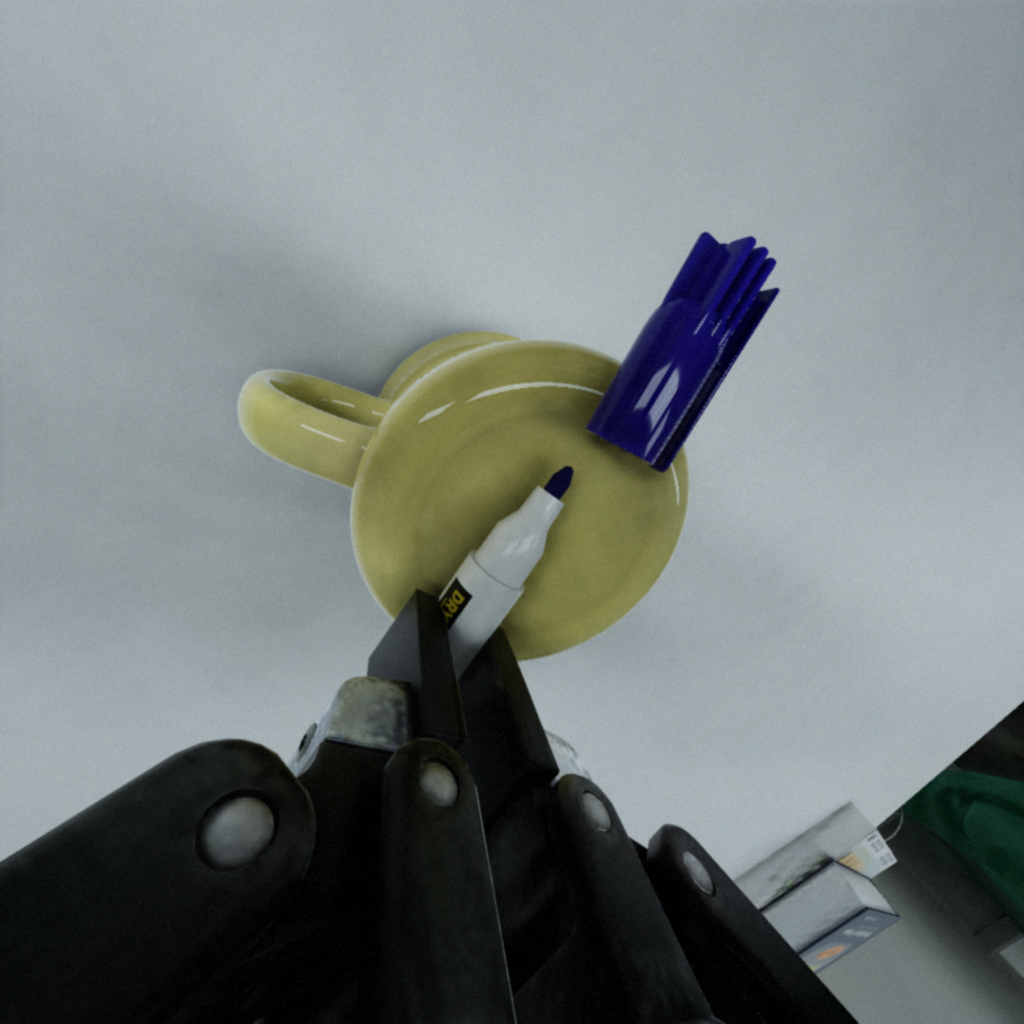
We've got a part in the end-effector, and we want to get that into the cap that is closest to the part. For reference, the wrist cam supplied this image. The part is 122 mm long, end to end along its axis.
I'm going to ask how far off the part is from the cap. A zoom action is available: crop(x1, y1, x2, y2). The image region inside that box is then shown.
crop(460, 360, 690, 590)
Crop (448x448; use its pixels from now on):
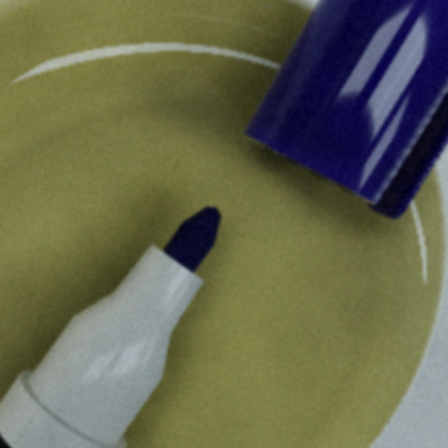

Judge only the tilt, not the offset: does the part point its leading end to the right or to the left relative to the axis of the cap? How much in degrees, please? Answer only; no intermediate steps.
5° right

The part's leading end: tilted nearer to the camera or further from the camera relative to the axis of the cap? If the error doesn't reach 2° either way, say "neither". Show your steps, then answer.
If it were straight, the part would be seen about 95° from end-on
It's seen about 86° from end-on
Its rear end leans 95 - 86 = 9° nearer to the camera, so its leading end points further from the camera
Answer: Further
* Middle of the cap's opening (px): (307,169)
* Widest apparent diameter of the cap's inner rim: 127 px
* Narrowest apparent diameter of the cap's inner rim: 2 px
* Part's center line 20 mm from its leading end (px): (115,350)
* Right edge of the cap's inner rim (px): (363,200)
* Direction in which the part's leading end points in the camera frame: [0.57, -0.81, -0.12]

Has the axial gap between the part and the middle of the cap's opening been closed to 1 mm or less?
No
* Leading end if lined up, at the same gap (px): (267,237)
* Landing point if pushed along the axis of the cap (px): (254,141)
